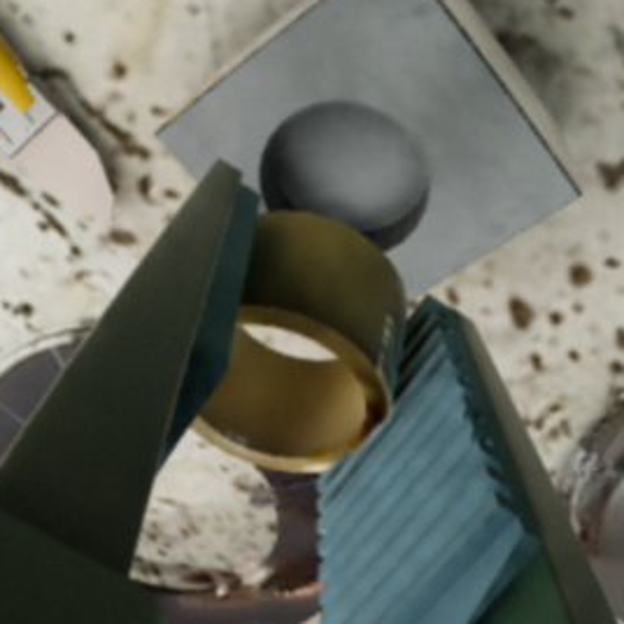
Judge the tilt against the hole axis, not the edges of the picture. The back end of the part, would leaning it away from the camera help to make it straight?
No
